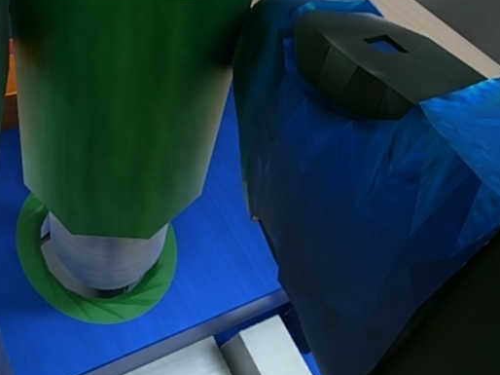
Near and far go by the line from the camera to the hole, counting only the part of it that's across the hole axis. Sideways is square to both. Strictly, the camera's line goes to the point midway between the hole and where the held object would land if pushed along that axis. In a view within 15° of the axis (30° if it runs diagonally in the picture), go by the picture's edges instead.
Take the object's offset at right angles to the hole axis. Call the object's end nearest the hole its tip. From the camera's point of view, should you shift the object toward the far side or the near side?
The far side
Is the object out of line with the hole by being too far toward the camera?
Yes
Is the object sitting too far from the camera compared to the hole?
No
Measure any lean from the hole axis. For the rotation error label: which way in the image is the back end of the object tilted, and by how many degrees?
Left, 12°
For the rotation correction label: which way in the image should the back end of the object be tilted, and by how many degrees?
Right, 12°
